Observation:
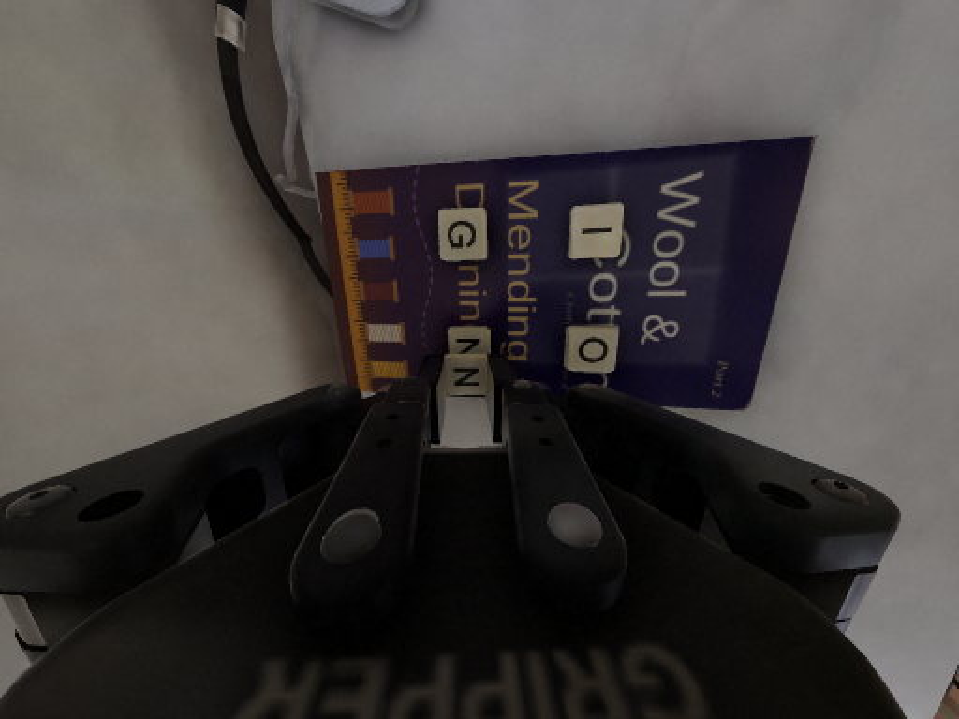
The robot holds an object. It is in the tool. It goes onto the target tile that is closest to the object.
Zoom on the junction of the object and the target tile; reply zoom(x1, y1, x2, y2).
zoom(360, 250, 550, 440)
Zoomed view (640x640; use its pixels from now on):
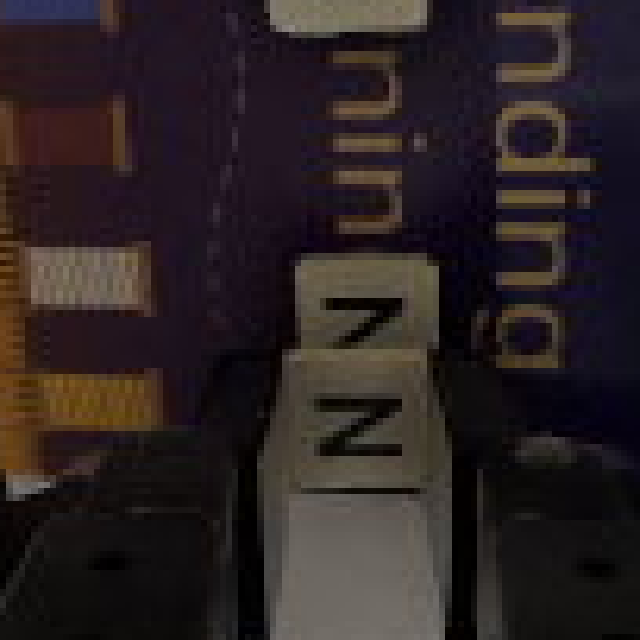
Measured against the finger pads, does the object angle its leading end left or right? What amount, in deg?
Hard to tell from this view: probably between 31° left and 14° right. I'd look again from closer, or from another side.
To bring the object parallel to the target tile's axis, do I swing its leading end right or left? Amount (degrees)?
Hard to tell from this view: somewhere between 15° left and 18° right. I'd look again from closer, or from another side.
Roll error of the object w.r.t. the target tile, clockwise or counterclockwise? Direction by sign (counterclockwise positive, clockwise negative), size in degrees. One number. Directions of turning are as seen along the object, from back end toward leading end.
-3
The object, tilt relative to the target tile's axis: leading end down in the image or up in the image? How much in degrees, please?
Hard to tell from this view: somewhere between 35° up and 1° up. A closer look or another angle would help.
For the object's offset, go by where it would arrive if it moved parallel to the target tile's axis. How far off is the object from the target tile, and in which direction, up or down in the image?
9.8 mm down
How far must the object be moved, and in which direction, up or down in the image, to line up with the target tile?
9.8 mm up
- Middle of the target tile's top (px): (364, 330)
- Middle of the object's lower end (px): (358, 411)
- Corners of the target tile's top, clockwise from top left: (292, 259), (433, 260), (436, 400), (299, 397)
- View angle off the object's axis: 29°
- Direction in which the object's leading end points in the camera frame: [-0.05, -0.45, 0.89]
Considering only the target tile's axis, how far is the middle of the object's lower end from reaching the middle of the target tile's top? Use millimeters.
Can't tell exactly from this far: about 0 to 15 mm. A closer look would settle it.
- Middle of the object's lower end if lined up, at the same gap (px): (357, 340)
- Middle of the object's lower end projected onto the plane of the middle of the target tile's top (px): (365, 399)
